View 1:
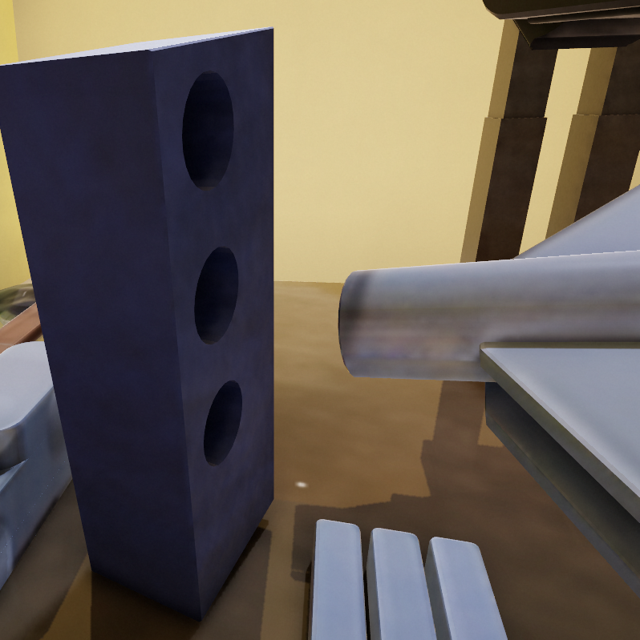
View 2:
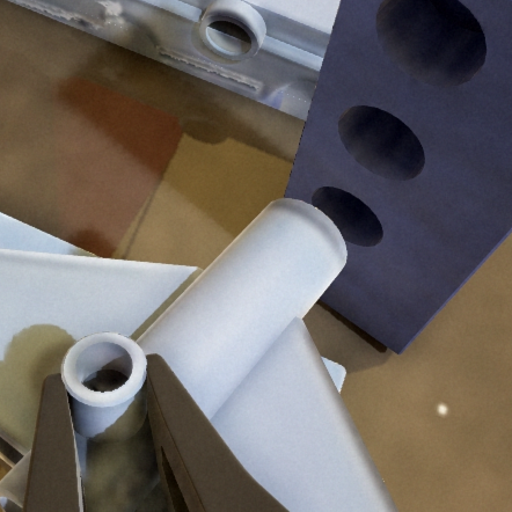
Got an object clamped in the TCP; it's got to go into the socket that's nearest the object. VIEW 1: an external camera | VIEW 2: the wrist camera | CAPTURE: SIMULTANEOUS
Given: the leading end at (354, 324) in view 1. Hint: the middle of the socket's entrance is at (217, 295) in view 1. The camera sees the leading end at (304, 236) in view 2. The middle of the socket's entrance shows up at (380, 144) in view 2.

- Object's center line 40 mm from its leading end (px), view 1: (590, 319)
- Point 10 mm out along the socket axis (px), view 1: (256, 301)
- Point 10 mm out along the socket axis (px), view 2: (358, 170)
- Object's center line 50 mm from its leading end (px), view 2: (174, 383)
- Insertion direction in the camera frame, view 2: [0.63, -0.69, 0.35]
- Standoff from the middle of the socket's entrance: 32 mm
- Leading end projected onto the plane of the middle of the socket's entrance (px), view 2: (377, 148)
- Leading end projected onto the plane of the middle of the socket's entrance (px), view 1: (217, 303)

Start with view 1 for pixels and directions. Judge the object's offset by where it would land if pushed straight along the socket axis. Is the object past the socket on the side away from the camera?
Yes

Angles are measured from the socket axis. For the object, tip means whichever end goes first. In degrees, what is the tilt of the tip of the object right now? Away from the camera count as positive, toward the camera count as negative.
+5°

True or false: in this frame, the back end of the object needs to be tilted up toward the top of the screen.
False
